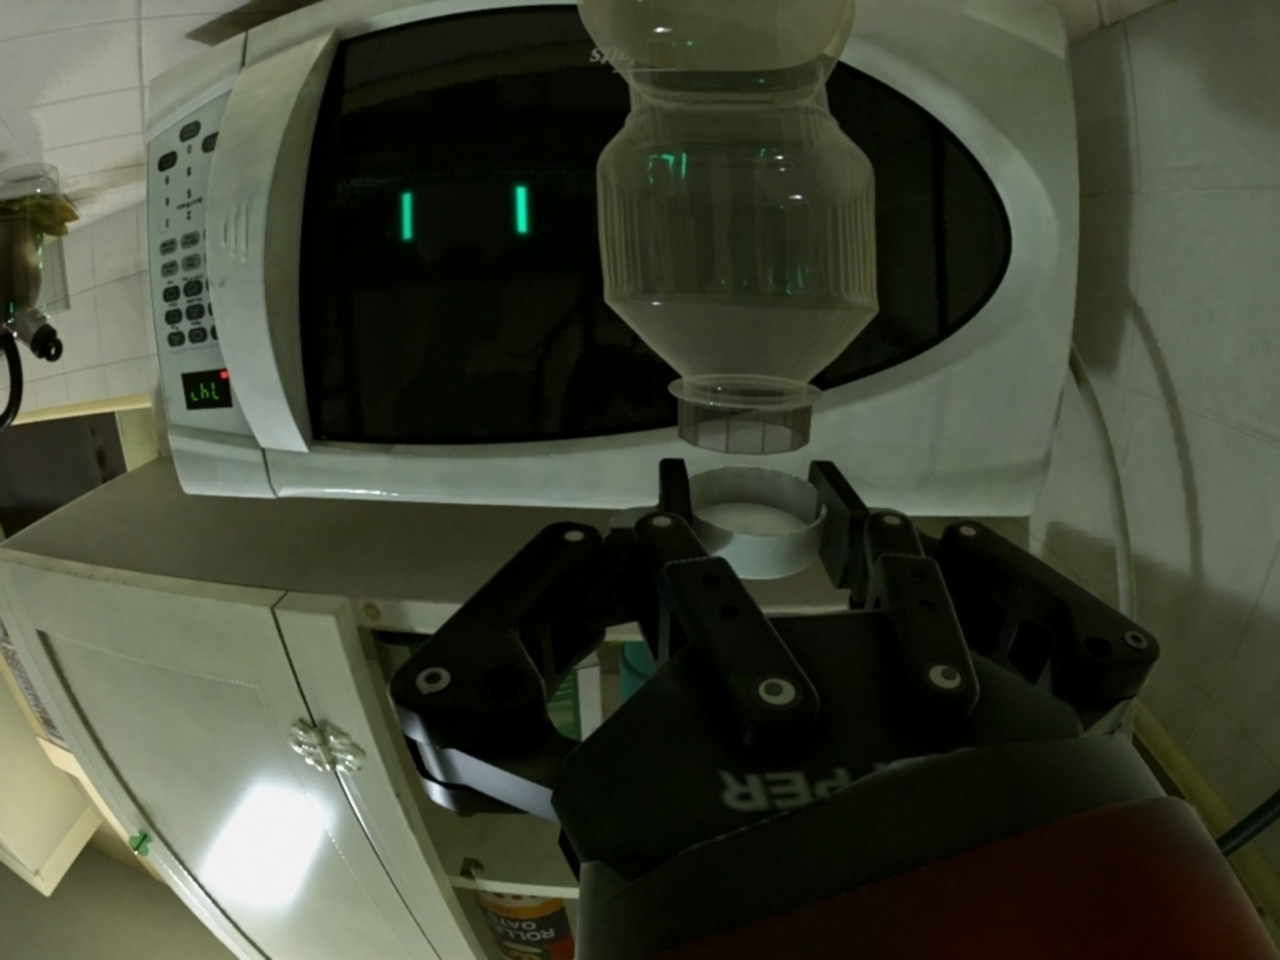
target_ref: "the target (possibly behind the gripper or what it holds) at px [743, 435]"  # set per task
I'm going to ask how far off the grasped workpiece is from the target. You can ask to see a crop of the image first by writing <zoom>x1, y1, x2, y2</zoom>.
<zoom>590, 330, 870, 610</zoom>
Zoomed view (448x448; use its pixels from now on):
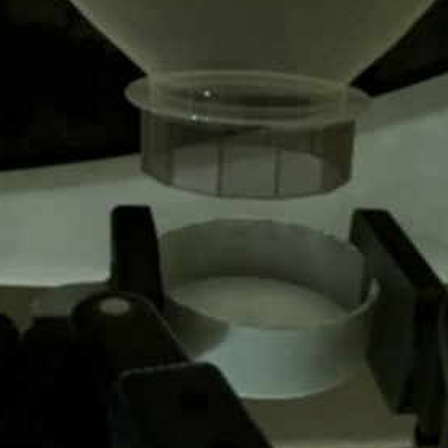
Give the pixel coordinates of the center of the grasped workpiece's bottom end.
(263, 266)
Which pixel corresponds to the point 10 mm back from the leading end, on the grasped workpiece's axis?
(257, 316)
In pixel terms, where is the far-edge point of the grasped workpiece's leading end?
(265, 217)
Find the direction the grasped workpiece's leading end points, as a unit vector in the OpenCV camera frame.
[0.01, -0.89, -0.45]
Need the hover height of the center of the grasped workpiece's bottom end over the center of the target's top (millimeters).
17 mm
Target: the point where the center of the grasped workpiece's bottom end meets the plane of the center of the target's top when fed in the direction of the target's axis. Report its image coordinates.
(269, 168)
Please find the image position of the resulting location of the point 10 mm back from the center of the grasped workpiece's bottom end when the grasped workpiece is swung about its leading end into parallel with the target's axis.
(259, 319)
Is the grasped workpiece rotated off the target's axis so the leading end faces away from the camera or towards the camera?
Towards
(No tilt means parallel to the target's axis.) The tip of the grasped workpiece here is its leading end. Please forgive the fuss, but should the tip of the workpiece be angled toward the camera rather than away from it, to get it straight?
No
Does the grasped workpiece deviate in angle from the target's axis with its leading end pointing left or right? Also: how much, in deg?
Right, 2 degrees
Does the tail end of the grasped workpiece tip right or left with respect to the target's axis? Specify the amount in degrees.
Left, 2 degrees
